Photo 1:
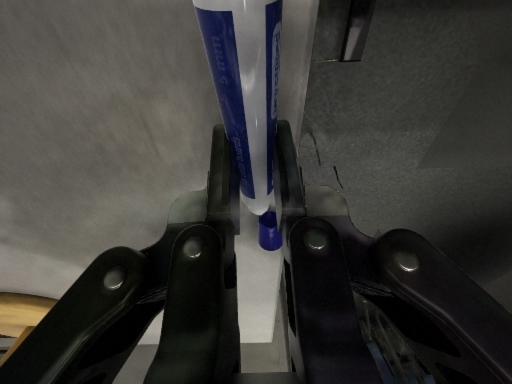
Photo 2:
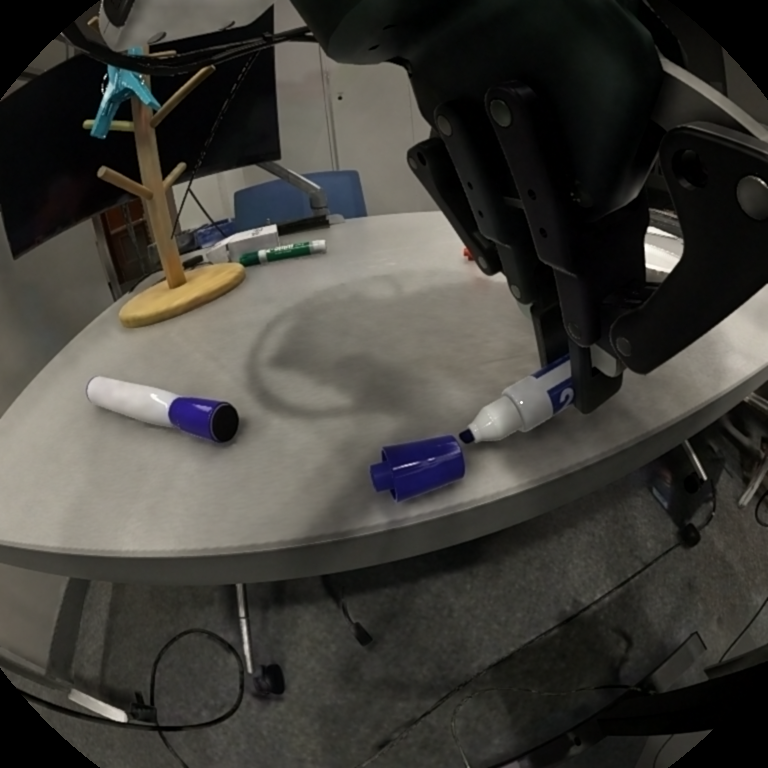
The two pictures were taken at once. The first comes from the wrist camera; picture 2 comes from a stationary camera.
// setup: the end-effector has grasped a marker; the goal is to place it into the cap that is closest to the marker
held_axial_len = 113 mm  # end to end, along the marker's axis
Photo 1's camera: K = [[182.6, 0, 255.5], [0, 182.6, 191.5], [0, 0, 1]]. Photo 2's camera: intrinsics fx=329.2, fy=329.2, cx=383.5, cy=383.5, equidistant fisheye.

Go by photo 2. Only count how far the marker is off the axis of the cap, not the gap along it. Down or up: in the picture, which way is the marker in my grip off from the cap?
up
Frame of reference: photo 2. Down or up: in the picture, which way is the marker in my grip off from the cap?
up
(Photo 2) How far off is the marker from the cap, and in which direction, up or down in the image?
5.2 mm up
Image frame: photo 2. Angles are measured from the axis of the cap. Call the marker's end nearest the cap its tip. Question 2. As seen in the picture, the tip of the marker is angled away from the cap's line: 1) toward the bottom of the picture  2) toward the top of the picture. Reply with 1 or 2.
1
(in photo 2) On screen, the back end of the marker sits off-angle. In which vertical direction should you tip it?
Down
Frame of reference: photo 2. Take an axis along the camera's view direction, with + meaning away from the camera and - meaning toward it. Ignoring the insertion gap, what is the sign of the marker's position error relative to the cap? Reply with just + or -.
+
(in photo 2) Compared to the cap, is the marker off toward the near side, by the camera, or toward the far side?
Toward the far side, 4.0 mm.
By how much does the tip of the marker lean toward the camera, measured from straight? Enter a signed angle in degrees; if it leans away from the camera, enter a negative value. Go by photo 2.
-14°
